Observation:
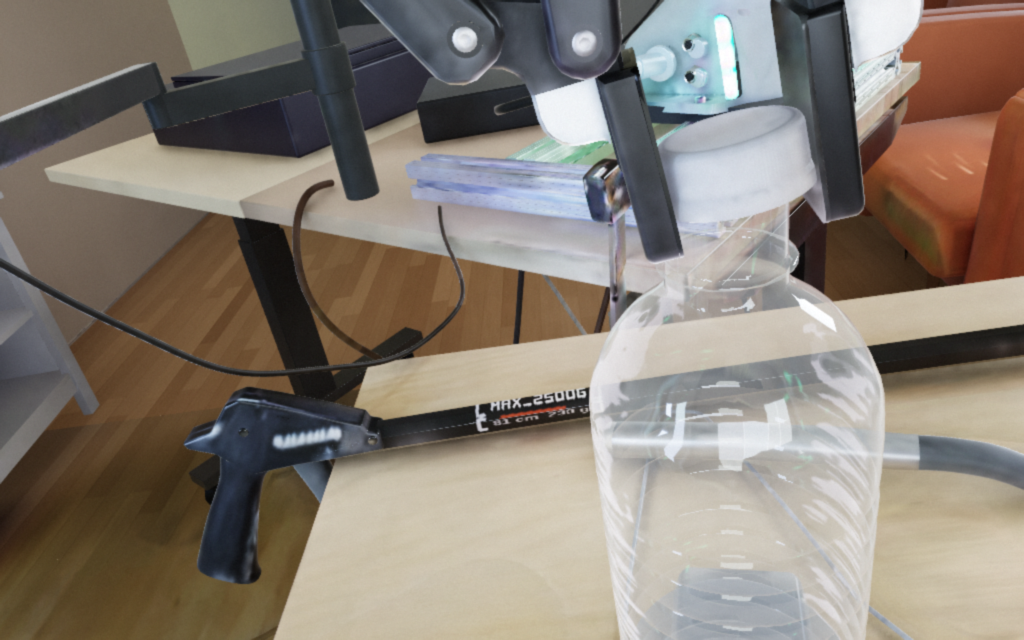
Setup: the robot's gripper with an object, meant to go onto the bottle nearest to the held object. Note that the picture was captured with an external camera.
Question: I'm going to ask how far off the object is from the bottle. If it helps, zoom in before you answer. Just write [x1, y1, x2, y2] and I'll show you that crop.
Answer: [600, 50, 910, 360]
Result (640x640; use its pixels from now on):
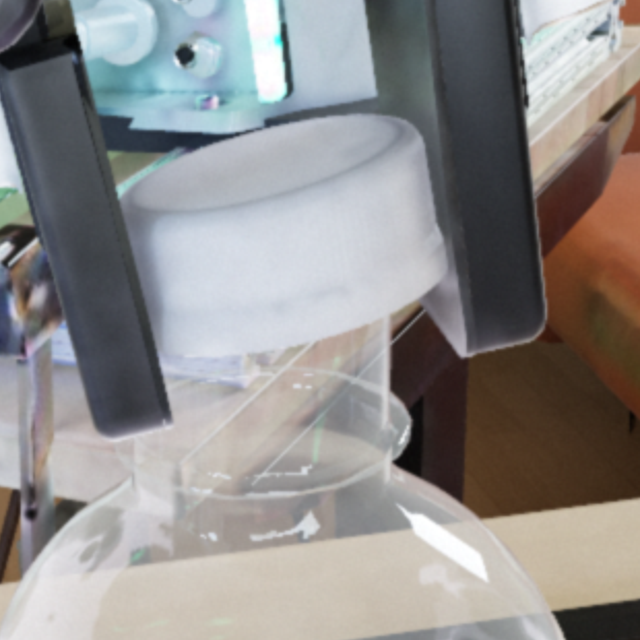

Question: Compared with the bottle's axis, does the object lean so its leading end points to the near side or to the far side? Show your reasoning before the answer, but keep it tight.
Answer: Leading end at (284, 292)
10 mm back along its center line: (263, 187)
If it were straight, that would be at (282, 185)
The difference has a component of 0.9 px to the far side
At about 3.38 px/mm, that's 0.9 / 3.38 = 0.3 mm
Its tail end leans asin(0.3 / 10) = 2° that way, so its leading end points to the near side
=> Near side

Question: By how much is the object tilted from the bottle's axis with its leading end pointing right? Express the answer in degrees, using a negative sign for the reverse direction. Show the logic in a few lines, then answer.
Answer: Leading end at (284, 292)
10 mm back along its center line: (263, 187)
If it were straight, that would be at (282, 185)
The difference has a component of 18.9 px left
At about 11.85 px/mm, that's 18.9 / 11.85 = 1.6 mm
Its tail end leans asin(1.6 / 10) = 9° that way, so its leading end points right
=> 9

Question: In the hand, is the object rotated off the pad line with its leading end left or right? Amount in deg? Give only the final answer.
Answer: 0°
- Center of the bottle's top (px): (257, 416)
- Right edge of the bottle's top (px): (412, 409)
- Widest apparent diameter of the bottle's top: 299 px
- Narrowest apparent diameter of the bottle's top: 122 px
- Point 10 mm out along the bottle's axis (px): (254, 318)
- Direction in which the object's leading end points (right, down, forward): [0.31, 0.86, 0.40]
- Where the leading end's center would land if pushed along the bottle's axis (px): (286, 416)
